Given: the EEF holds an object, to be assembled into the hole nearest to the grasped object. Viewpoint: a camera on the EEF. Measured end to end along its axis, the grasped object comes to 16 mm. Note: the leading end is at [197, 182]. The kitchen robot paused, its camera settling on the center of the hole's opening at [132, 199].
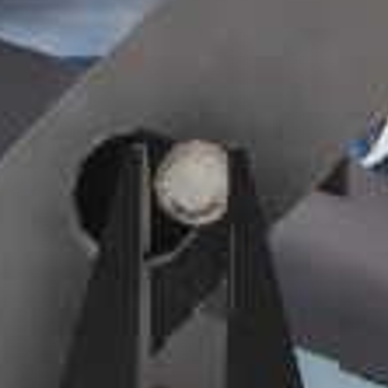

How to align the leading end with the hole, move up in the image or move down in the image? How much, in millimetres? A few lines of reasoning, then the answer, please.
Leading end at [197, 182], hole at [132, 199]
Gap along the axis ≈ 2.4 mm
Pushed straight in, it lands at [197, 181]
Its miss has a component of 18.0 px up in the image
Scale that way ≈ 10.91 px/mm
Offset = 18.0 / 10.91 = 1.6 mm
So: down, 1.6 mm

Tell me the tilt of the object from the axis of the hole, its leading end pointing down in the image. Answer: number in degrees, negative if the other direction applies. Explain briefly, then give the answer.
Leading end at [197, 182]
10 mm back along its center line: [195, 185]
If it were straight, that would be at [195, 186]
The difference has a component of 1.1 px up in the image
At about 12.17 px/mm, that's 1.1 / 12.17 = 0.1 mm
Its tail end leans asin(0.1 / 10) = 1° that way, so its leading end points down in the image
So: +1

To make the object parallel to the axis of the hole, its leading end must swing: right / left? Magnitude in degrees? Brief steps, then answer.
Leading end at [197, 182]
10 mm back along its center line: [195, 185]
If it were straight, that would be at [195, 186]
The difference has a component of 0.0 px right
At about 12.04 px/mm, that's 0.0 / 12.04 = 0.0 mm
Its tail end leans asin(0.0 / 10) = 0° that way
So: 0°

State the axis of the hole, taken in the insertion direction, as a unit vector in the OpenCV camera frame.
[-0.03, 0.12, 0.99]

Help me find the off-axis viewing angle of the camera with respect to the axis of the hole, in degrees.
5°

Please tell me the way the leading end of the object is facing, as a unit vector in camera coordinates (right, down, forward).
[-0.03, 0.13, 0.99]

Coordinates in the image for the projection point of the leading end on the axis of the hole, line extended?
[131, 200]
